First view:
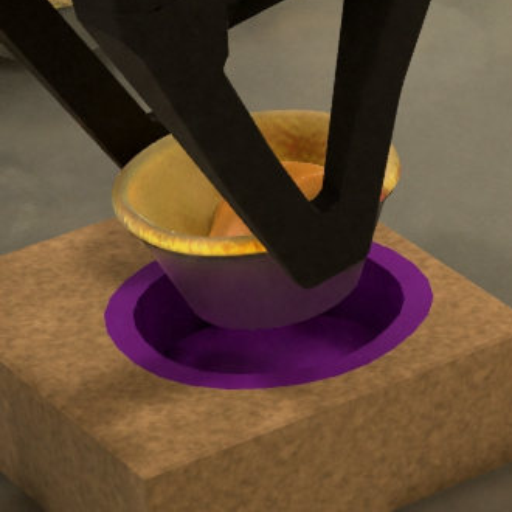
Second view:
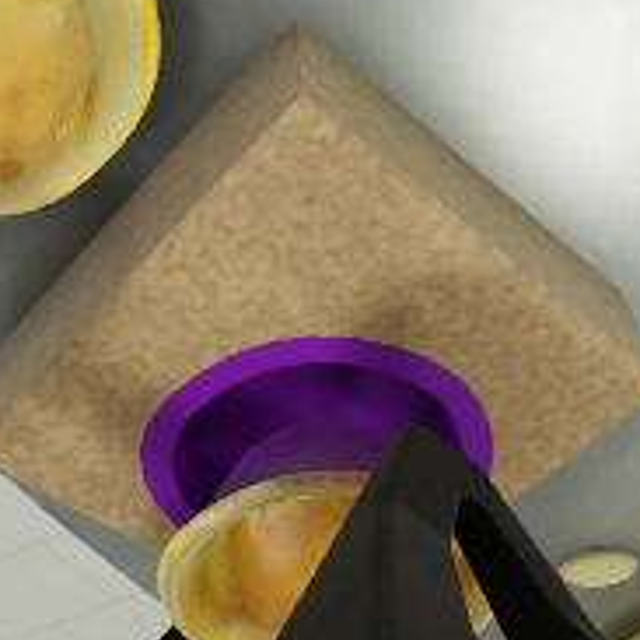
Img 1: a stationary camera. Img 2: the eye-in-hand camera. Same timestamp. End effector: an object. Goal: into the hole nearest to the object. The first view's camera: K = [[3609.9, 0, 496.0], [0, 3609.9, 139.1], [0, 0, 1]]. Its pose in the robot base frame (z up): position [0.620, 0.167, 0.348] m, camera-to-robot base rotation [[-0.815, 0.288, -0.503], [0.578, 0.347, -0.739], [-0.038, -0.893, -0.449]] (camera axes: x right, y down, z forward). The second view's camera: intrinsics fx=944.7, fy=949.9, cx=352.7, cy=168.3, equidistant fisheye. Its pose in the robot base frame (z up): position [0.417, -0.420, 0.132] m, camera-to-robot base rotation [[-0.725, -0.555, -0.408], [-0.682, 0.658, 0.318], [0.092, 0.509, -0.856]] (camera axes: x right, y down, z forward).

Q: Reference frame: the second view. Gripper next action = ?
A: Tilt the object's rear end 5 degrees farther from the camera, pivoting on its leading end. Then push it straight in.
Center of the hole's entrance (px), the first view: (269, 306)
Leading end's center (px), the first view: (275, 291)
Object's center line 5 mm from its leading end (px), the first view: (271, 267)
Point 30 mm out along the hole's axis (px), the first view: (257, 160)
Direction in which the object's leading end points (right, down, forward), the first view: [0.13, 0.89, 0.43]
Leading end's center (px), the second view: (324, 487)
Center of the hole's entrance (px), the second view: (319, 470)
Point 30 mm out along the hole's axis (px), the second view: (333, 620)
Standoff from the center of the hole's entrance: 2.8 mm
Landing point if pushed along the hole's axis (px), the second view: (323, 475)
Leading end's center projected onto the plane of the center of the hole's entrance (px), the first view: (276, 305)
